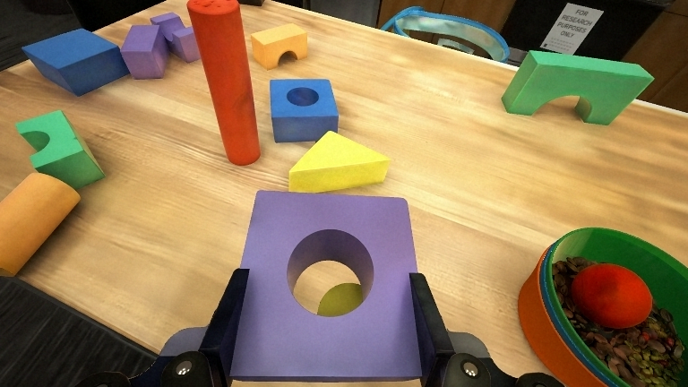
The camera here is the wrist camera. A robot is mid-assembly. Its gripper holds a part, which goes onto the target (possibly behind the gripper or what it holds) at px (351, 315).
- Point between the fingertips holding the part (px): (330, 276)
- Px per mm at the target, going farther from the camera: 1.8
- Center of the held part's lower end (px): (327, 294)
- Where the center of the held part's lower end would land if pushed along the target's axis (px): (326, 304)
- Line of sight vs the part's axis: 15 degrees
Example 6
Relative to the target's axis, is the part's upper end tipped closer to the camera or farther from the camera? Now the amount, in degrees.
Closer, 3 degrees
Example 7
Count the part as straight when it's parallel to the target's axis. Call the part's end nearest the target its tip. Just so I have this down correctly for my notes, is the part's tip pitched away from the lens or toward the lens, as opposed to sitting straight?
Away
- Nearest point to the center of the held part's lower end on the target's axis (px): (354, 306)
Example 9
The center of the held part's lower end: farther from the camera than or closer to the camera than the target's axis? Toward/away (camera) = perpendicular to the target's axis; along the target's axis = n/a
Farther
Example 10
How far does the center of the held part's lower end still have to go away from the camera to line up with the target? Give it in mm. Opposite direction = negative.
-2
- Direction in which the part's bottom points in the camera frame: [-0.08, 0.56, 0.82]
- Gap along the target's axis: 16 mm
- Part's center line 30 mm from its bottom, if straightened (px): (330, 271)
